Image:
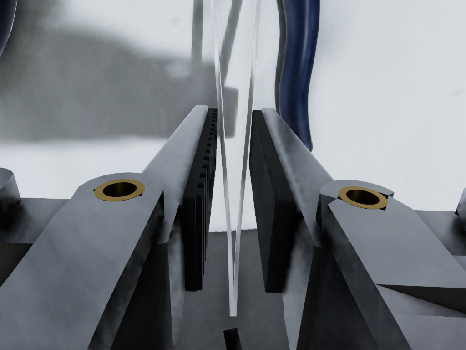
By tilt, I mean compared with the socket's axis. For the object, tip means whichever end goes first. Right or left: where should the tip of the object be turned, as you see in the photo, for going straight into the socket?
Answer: left

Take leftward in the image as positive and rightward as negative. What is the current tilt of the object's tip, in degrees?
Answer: -5°

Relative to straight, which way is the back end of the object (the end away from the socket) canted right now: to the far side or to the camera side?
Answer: Far side

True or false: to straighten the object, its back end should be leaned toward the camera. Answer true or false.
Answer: true

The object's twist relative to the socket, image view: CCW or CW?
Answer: CW

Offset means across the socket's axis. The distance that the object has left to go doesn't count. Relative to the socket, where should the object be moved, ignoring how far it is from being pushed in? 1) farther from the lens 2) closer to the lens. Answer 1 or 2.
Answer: 2
